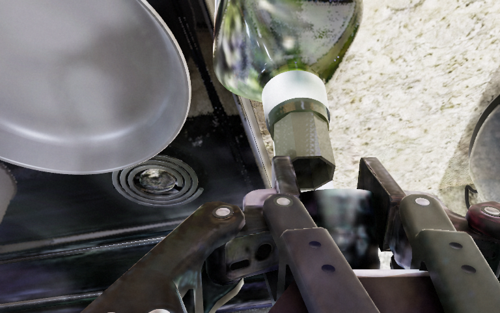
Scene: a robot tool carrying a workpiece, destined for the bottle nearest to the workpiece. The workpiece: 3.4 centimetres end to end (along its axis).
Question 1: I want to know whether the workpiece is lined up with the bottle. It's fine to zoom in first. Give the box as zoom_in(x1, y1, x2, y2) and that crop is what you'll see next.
zoom_in(230, 80, 410, 260)
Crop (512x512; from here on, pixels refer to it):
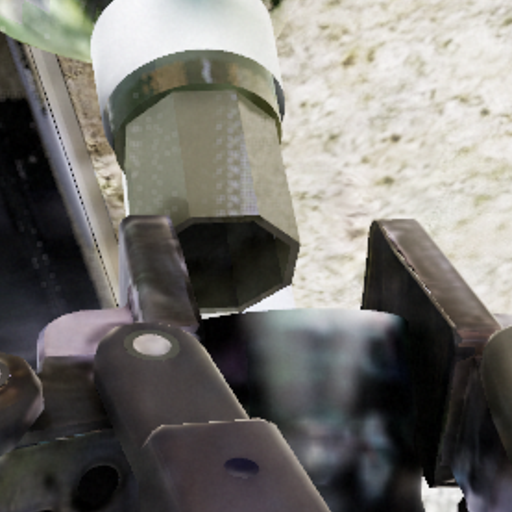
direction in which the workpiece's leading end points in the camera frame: [-0.01, -0.96, 0.27]
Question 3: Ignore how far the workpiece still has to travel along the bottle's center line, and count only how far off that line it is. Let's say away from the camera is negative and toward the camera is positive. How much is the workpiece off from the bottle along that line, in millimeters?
+8.5 mm
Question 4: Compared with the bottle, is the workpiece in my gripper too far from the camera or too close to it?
It's too close to the camera.
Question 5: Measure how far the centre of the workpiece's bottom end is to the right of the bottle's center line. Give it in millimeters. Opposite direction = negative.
+8.5
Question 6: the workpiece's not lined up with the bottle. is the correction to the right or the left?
to the left
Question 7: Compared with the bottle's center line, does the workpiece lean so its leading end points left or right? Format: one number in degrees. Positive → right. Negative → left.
+6.7
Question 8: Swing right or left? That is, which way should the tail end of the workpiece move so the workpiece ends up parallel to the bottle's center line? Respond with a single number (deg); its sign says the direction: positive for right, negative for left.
+6.7
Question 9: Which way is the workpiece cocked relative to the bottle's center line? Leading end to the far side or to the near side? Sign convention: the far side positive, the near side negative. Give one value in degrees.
-23.4
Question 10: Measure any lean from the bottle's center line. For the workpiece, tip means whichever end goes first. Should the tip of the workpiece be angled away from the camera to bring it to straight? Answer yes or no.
yes
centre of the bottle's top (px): (216, 267)
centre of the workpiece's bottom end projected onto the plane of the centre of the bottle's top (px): (268, 223)
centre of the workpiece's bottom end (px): (289, 330)
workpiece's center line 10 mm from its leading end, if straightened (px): (302, 395)
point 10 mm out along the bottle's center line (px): (225, 322)
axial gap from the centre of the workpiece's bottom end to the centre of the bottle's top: 18.5 mm
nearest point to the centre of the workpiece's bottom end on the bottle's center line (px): (232, 372)
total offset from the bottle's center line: 12.0 mm
